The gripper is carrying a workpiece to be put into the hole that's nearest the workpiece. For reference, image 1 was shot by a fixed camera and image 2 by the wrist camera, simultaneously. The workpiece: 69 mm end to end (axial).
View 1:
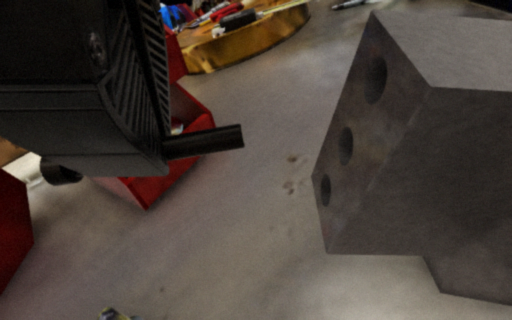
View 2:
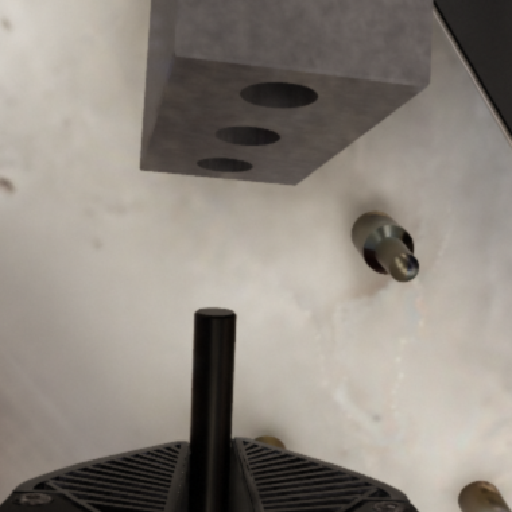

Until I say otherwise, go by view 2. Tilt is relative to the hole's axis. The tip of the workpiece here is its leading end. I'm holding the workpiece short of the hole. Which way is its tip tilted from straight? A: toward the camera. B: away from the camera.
A
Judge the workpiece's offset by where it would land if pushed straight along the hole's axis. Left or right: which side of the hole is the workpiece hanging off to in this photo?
left
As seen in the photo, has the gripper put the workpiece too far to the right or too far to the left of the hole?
It has put it too far to the left.
